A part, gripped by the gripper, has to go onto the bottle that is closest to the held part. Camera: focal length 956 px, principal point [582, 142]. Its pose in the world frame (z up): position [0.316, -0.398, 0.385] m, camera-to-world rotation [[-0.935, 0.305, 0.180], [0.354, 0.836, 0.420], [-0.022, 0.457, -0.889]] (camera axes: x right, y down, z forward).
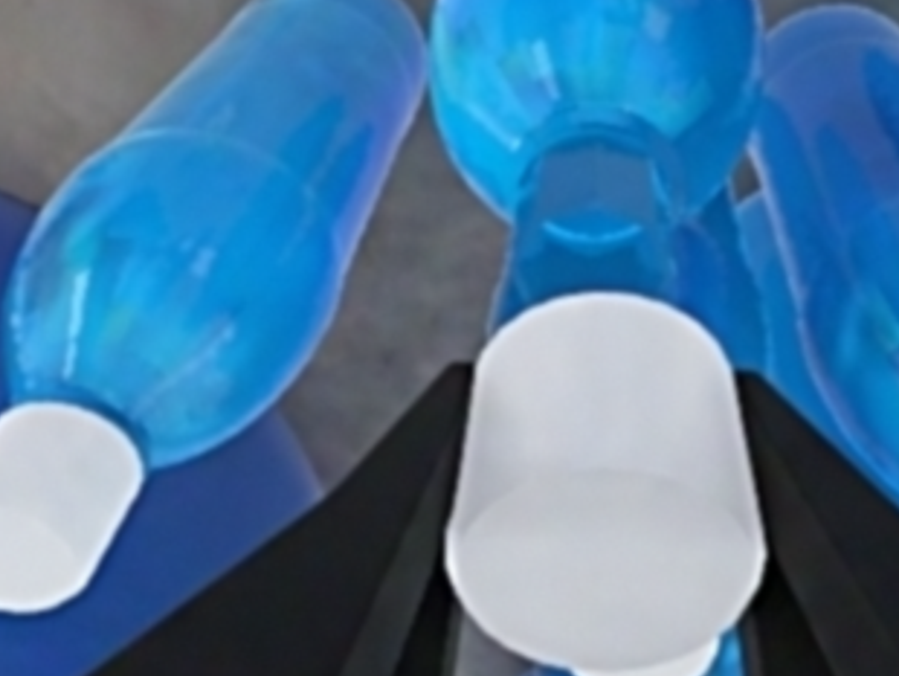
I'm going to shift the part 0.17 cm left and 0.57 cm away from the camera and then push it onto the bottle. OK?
Yes. It's already straight, so go ahead.
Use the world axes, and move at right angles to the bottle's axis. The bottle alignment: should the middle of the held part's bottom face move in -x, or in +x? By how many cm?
+x, 0.37 cm
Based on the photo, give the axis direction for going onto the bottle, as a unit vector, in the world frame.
[0.00, 0.00, -1.00]
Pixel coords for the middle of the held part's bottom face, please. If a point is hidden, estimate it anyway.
[602, 399]
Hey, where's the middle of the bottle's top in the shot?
[591, 271]
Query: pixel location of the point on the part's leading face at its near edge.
[604, 292]
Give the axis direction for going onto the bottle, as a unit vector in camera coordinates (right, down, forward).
[0.02, -0.46, 0.89]
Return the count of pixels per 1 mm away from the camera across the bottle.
5.5
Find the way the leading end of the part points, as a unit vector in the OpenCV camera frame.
[0.01, -0.46, 0.89]
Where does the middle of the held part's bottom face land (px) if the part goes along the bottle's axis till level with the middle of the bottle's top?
[603, 240]
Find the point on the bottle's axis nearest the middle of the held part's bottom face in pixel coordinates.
[587, 436]
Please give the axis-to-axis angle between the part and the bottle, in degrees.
1°
